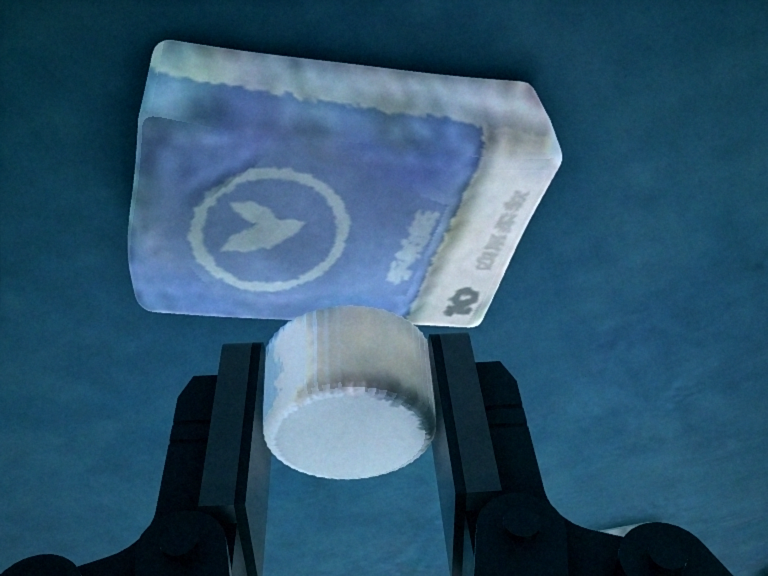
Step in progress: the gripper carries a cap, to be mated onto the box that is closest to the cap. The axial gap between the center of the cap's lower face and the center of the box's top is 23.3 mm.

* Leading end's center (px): (347, 358)
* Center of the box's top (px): (334, 243)
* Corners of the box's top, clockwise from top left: (135, 119), (565, 163), (477, 333), (127, 315)
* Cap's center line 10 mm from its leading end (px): (349, 404)
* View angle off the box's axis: 48.6 deg
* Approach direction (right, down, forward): [-0.11, -0.78, 0.62]
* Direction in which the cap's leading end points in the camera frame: [-0.05, -0.74, 0.67]
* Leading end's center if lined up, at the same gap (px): (344, 342)
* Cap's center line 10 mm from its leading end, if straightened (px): (352, 405)
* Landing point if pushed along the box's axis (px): (337, 260)
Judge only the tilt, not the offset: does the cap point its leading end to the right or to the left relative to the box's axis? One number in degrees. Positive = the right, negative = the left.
+3.2
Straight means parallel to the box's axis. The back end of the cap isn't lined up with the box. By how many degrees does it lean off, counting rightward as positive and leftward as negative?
-3.2°
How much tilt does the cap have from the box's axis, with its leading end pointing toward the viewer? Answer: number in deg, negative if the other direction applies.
-3.4
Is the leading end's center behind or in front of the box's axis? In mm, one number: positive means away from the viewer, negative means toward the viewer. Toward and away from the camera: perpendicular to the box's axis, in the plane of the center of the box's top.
+4.9
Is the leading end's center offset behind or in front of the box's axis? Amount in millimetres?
4.9 mm behind
